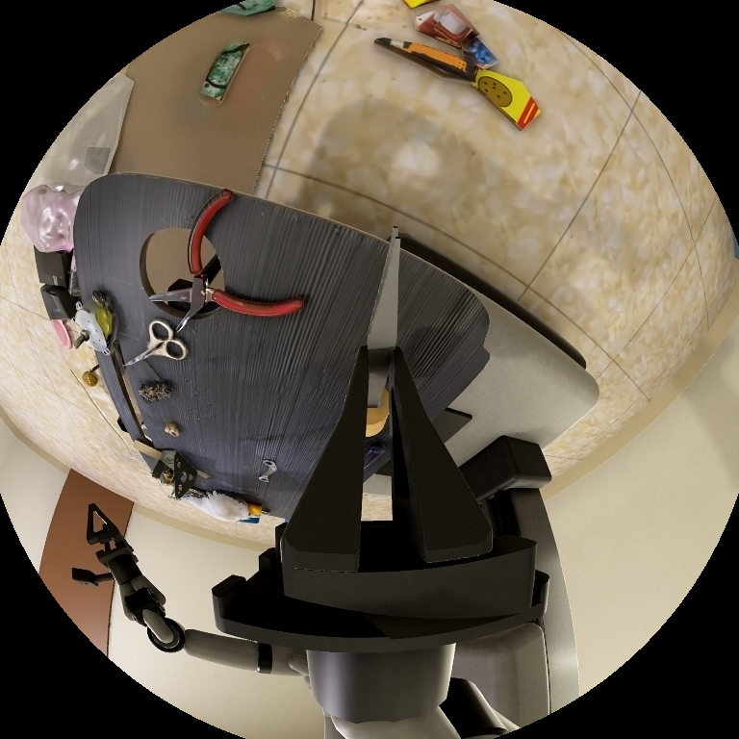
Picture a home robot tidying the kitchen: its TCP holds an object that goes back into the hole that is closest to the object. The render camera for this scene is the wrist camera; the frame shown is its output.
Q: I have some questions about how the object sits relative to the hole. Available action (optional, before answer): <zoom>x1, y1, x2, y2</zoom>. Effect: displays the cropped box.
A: <zoom>330, 340, 430, 440</zoom>
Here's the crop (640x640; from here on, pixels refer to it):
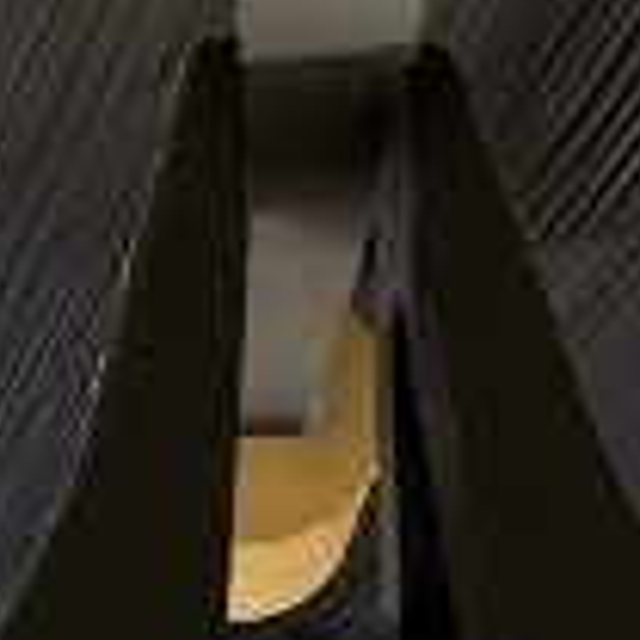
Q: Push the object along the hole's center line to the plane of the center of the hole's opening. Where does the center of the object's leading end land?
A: (271, 404)
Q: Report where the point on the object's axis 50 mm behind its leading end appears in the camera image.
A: (307, 147)
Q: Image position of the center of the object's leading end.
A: (271, 402)
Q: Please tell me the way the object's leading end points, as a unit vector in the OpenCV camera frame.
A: [-0.04, 0.46, 0.89]
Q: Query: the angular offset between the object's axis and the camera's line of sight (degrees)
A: 20 degrees
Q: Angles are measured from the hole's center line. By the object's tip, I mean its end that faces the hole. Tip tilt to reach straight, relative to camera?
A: 4° away from the camera.
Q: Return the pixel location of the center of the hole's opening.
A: (241, 402)
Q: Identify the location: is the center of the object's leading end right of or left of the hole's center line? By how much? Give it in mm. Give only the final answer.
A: Right, 3 mm
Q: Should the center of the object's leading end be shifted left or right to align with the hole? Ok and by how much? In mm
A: Left, 3 mm
